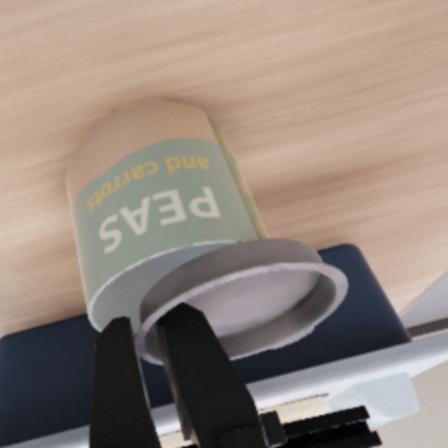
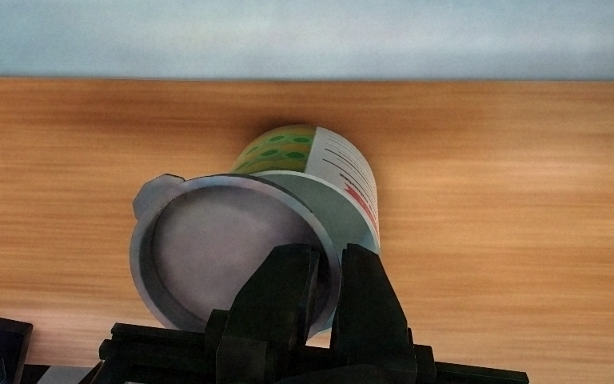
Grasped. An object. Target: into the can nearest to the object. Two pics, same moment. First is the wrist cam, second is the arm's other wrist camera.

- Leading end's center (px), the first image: [228, 298]
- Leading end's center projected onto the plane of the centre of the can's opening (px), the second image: [242, 253]
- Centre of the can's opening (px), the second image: [284, 259]
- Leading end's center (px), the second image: [241, 256]
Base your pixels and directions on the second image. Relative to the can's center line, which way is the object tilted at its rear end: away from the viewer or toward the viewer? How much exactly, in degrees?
Away, 2.1 degrees
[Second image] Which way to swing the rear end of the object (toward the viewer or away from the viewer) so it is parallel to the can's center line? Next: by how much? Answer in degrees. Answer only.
Toward, 2.1 degrees
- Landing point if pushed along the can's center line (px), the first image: [226, 292]
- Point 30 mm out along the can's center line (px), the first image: [210, 389]
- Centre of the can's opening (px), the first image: [185, 300]
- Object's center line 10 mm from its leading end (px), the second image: [234, 273]
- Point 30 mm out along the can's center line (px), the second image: [269, 313]
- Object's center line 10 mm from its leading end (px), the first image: [237, 325]
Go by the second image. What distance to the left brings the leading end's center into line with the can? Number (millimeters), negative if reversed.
-13.7
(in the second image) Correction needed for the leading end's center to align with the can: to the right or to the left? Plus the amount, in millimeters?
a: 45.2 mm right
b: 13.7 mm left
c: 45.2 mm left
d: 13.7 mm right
d
